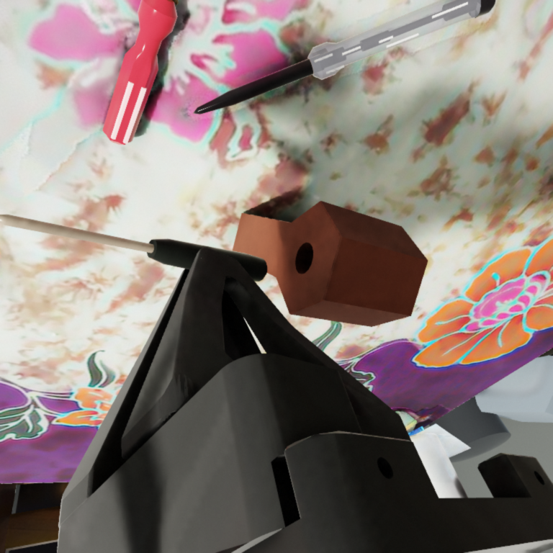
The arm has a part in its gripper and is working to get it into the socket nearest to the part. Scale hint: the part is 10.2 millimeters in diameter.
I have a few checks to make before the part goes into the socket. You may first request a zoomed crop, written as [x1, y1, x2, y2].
[200, 210, 330, 340]
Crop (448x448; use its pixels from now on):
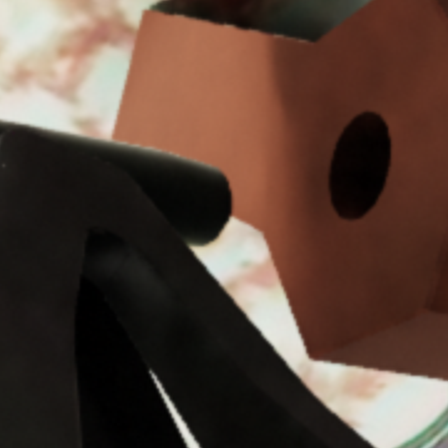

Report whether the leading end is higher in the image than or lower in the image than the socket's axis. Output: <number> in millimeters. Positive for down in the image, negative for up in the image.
8.4

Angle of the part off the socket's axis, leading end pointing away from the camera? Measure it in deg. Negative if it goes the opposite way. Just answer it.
17.8

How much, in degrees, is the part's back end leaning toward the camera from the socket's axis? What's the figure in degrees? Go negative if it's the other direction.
17.8

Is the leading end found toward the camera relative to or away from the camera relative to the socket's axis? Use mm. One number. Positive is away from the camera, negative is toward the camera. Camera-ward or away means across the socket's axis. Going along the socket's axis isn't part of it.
4.1

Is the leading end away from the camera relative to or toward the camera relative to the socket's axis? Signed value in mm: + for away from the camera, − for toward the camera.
4.1
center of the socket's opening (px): (359, 165)
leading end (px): (214, 208)
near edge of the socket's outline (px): (388, 171)
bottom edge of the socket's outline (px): (346, 220)
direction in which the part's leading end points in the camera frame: [0.68, 0.13, 0.72]
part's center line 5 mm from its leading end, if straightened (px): (175, 200)
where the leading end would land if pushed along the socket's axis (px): (326, 231)
